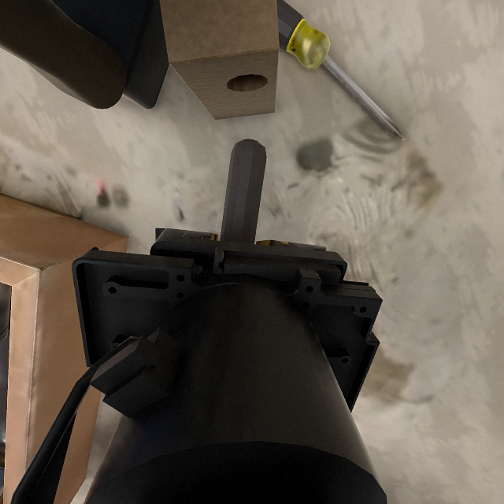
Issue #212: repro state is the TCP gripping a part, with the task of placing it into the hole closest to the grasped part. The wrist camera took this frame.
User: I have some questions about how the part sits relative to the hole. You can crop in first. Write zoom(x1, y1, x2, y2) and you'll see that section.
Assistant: zoom(100, 0, 380, 280)
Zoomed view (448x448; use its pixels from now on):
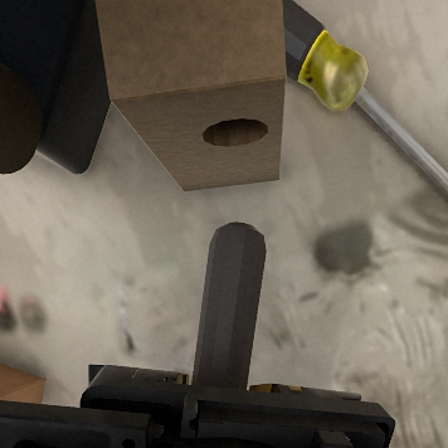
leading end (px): (241, 226)
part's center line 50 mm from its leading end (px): (226, 349)
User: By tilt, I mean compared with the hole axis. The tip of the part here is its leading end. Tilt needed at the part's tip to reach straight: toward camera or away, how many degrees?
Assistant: Toward, 7.9°
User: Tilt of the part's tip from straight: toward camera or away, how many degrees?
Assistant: Away, 7.9°
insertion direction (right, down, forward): [-0.09, -0.97, -0.24]
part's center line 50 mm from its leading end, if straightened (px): (251, 349)
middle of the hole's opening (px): (235, 133)
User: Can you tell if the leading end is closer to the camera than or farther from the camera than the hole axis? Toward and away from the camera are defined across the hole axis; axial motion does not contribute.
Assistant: farther
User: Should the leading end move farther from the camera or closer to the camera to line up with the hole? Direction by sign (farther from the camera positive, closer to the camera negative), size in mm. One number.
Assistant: -4.4
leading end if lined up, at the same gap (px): (242, 224)
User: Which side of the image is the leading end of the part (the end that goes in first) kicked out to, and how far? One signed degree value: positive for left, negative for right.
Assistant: -12.2°
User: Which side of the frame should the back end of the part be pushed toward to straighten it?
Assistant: Right
